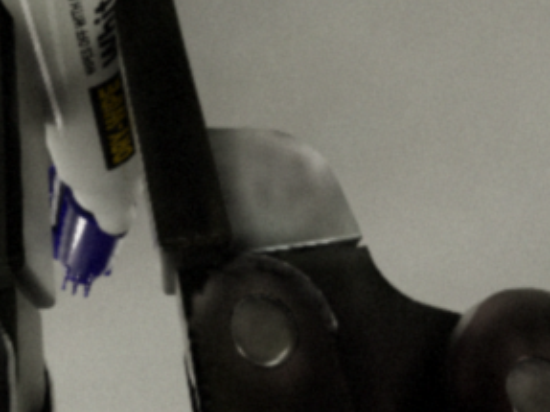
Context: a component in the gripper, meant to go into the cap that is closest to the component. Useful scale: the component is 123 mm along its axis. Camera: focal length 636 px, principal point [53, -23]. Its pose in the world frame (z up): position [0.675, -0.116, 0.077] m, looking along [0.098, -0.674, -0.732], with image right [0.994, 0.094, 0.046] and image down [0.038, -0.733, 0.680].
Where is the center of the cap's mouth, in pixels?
[101, 189]

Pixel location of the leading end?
[120, 234]

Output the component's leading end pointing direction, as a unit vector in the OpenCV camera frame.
[0.18, 0.73, 0.65]

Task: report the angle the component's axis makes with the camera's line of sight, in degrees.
26 deg

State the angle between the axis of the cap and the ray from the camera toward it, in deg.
31 deg

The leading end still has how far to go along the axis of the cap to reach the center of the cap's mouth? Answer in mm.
8 mm

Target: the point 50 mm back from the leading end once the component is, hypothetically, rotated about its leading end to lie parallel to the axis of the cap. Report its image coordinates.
[179, 66]

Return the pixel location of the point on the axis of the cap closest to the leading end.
[107, 169]

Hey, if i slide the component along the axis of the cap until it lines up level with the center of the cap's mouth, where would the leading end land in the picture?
[113, 254]

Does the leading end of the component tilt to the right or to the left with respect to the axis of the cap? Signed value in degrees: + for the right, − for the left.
+15

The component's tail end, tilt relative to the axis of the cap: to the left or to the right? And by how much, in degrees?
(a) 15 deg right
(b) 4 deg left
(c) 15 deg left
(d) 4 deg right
c

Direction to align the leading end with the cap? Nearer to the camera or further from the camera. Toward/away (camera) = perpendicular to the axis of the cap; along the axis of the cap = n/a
Further

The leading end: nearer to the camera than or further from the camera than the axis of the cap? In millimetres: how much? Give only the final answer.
Nearer, 13 mm

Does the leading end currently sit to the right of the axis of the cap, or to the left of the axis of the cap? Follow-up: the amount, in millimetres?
Right, 6 mm

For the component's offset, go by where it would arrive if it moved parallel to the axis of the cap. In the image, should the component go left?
Yes

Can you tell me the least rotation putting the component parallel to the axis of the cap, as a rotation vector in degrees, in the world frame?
[1, 0, -16]

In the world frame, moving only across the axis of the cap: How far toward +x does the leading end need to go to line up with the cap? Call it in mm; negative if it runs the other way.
-1

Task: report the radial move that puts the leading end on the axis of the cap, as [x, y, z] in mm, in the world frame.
[-0.8, -0.1, -13.9]

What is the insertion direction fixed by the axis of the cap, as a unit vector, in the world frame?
[0.00, -1.00, 0.01]

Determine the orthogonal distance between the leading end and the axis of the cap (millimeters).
14 mm
